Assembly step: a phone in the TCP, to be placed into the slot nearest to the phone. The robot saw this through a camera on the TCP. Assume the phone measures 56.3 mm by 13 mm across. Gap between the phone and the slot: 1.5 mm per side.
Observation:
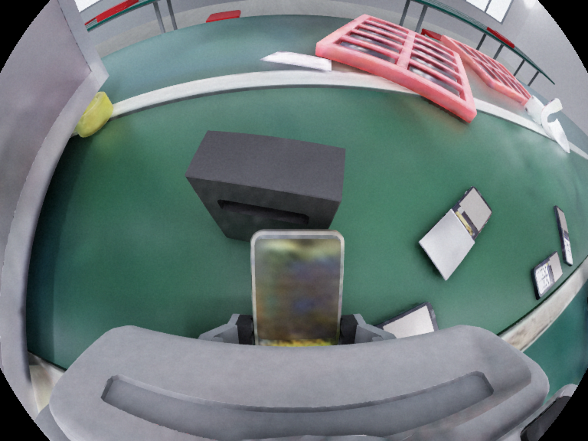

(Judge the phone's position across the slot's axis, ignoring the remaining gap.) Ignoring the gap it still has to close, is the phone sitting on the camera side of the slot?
Yes
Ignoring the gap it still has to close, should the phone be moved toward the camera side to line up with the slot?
No
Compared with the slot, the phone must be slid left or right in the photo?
Left
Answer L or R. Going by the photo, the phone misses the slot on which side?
R
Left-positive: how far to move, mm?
23.5 mm
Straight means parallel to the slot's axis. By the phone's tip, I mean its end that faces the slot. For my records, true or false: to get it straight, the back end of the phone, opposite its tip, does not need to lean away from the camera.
True
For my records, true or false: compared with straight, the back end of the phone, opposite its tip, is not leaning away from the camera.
False
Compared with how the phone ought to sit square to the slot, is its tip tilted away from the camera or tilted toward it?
Toward it
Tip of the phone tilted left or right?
Left
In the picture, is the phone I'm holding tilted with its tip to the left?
Yes
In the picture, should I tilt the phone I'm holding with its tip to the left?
No
